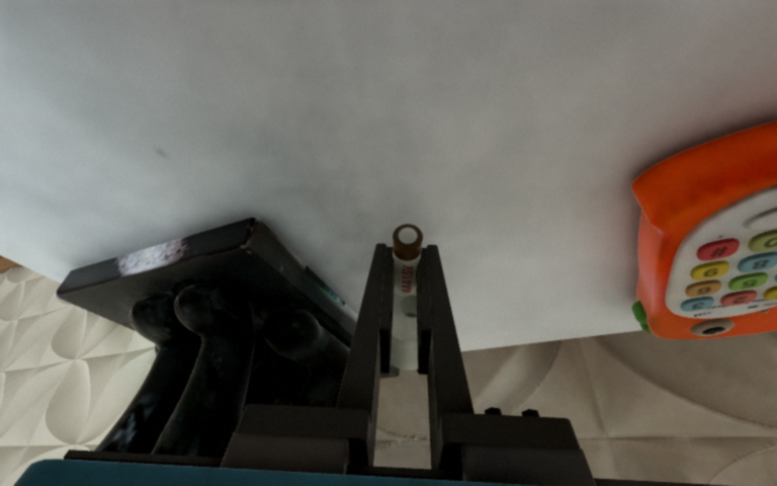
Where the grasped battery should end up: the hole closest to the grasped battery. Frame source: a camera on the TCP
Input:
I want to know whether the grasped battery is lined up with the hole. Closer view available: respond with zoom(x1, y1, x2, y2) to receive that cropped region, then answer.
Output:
zoom(330, 210, 470, 350)
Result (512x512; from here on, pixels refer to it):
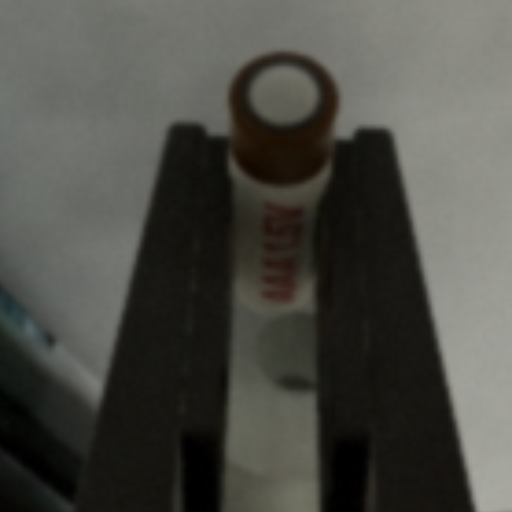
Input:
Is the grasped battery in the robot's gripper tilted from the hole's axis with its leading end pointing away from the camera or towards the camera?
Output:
Away
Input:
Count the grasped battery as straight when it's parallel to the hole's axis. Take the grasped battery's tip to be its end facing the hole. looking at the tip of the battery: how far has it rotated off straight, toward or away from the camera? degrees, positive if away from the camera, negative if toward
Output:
+8.8°
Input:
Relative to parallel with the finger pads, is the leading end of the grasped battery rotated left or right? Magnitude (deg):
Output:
Left, 0.2°
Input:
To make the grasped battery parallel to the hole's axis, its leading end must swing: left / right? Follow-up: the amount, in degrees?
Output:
Left, 0.3°
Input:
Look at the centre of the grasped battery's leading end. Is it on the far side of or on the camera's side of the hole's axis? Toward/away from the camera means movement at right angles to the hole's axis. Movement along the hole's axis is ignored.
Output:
Far side
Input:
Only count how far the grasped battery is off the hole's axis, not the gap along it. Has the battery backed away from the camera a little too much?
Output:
Yes
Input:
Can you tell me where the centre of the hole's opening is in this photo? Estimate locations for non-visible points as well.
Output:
[299, 350]
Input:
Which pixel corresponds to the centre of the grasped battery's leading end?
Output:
[273, 275]
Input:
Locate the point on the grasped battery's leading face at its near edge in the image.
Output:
[269, 315]
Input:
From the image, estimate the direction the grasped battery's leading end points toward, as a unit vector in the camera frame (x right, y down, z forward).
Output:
[0.02, 0.49, 0.87]
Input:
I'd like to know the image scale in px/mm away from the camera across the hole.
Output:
7.1
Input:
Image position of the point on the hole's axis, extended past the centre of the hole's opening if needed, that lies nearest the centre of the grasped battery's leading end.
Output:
[305, 304]
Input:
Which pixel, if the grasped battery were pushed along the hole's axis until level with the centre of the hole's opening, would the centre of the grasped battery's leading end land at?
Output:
[269, 323]
